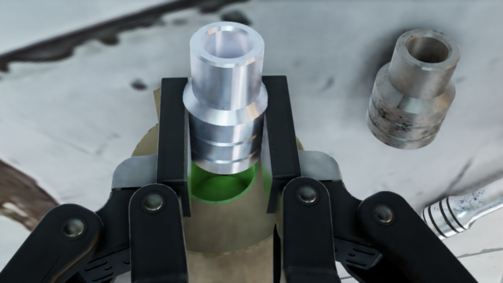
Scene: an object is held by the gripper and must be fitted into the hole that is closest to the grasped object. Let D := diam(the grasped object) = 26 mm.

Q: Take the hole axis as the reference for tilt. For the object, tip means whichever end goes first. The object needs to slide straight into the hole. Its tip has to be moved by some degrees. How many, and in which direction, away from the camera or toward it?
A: 3 degrees, away from the camera.
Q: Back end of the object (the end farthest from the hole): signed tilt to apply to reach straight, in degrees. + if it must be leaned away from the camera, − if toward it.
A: -3°
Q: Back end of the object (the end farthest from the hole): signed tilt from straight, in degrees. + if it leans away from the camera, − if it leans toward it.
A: 3°
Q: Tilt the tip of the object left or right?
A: Right
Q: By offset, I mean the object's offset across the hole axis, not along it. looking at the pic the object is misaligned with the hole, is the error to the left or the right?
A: to the right
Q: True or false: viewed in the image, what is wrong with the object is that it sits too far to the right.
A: True
